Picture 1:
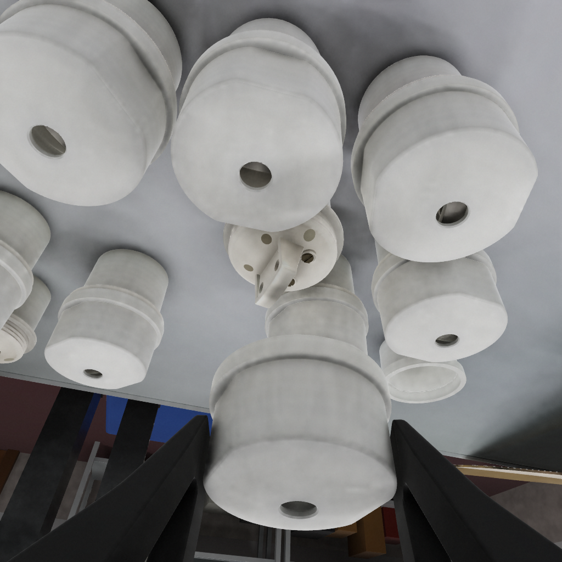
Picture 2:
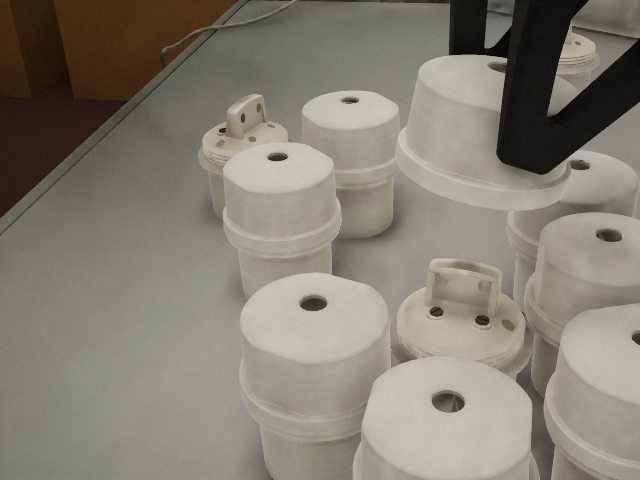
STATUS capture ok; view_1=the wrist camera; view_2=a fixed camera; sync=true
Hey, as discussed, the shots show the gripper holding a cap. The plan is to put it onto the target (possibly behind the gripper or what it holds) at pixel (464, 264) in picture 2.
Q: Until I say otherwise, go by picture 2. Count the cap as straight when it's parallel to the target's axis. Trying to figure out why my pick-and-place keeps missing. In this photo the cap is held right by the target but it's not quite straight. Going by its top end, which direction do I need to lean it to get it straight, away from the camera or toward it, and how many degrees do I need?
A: Toward the camera, 3°
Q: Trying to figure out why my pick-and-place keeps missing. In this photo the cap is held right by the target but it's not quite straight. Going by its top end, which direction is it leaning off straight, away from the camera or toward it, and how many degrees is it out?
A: Away from the camera, 3°
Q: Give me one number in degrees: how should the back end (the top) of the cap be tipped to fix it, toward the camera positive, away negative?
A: +3°
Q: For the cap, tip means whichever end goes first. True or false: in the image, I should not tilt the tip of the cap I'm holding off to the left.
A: True
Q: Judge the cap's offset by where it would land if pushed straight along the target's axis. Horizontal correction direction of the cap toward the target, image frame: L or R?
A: L
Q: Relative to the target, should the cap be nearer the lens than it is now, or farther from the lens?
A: Farther
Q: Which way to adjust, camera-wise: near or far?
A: Far.
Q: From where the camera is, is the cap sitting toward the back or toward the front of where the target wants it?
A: front
